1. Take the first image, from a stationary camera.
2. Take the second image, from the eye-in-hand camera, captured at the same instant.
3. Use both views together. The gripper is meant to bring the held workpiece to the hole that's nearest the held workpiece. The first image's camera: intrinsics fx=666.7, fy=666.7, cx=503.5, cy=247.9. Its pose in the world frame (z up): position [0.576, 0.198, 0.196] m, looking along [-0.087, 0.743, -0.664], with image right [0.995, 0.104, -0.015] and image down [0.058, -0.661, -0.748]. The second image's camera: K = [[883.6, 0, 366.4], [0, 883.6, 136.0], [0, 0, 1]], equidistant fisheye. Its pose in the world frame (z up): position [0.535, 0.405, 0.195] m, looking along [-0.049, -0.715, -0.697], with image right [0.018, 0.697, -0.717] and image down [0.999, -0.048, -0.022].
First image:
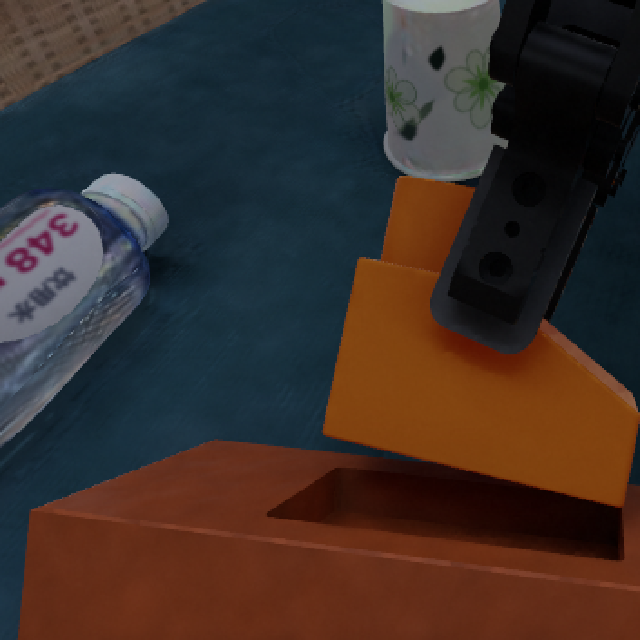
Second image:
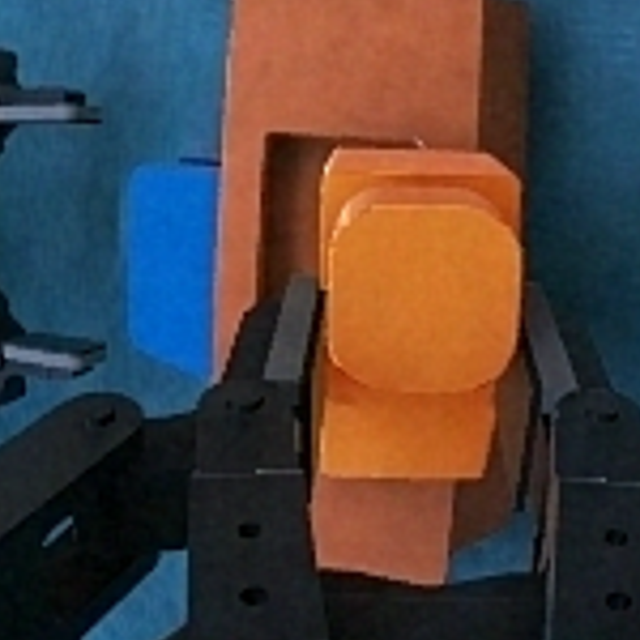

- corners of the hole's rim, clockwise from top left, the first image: x=262, y=516, x=337, y=466, x=621, y=498, x=624, y=562
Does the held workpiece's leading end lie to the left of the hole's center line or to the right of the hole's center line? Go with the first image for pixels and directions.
right
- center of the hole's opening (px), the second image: x=335, y=288
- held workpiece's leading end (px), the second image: x=406, y=302
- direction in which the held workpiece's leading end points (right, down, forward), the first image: [-0.19, 0.98, -0.05]
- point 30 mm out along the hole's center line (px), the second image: x=326, y=308
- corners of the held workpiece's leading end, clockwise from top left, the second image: x=333, y=147, x=491, y=152, x=473, y=442, x=325, y=438
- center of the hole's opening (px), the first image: x=457, y=506
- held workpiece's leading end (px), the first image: x=479, y=452
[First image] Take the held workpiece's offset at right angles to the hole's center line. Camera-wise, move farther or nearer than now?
Nearer
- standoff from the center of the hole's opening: 0.007 m
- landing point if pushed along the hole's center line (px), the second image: x=405, y=297
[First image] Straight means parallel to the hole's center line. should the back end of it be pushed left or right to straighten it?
left
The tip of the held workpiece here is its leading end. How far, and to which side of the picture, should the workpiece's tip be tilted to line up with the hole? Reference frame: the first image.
8° to the right
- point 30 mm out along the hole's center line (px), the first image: x=467, y=357
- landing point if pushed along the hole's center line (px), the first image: x=477, y=485
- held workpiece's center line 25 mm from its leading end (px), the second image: x=411, y=338
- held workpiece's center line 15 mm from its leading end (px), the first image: x=492, y=386
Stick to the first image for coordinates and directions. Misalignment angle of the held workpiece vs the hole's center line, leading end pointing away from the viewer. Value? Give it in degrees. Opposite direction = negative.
0
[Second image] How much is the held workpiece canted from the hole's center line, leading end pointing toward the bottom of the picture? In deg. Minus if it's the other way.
-8
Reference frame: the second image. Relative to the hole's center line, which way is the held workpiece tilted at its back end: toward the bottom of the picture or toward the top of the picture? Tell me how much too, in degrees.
8° down
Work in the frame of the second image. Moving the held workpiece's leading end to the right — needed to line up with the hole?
no
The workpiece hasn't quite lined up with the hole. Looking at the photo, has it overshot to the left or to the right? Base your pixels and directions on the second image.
It has overshot to the right.
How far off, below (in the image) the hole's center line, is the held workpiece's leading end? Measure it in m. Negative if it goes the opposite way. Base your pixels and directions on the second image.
+0.002
